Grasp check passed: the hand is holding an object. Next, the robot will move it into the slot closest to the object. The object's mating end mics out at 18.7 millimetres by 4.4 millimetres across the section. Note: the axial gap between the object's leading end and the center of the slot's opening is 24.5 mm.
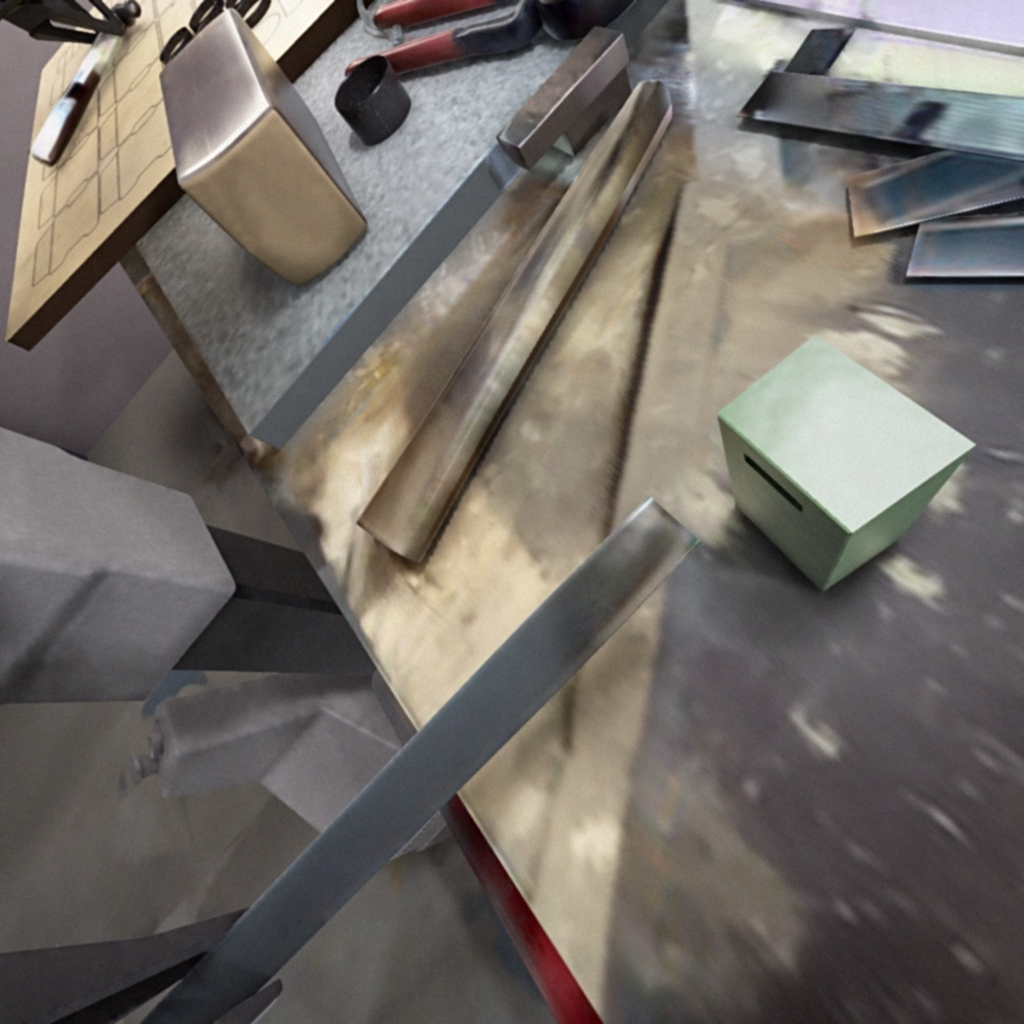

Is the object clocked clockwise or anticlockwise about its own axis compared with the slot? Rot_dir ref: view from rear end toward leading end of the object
clockwise
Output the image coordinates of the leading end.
(674, 518)
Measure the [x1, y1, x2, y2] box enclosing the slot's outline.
[743, 451, 803, 514]
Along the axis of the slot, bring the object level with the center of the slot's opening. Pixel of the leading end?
(752, 458)
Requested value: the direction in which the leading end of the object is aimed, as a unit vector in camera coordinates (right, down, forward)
[0.67, -0.73, -0.15]
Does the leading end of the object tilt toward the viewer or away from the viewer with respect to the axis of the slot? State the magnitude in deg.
1° toward
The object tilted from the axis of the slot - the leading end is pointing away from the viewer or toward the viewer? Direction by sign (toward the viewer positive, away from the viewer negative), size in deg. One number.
1
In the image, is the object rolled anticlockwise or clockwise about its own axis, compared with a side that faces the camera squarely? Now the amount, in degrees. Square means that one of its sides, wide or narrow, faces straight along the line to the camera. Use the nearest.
6° clockwise
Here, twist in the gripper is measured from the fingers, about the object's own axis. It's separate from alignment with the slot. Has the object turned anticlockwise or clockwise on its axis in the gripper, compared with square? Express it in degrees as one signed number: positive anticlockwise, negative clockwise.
-22
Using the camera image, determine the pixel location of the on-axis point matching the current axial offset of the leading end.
(693, 541)
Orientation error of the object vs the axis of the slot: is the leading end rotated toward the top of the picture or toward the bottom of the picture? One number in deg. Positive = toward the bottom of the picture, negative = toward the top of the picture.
-8
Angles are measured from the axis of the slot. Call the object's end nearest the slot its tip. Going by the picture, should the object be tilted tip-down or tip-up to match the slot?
tip-down
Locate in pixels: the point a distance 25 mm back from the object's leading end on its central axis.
(608, 585)
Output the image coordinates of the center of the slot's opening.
(772, 482)
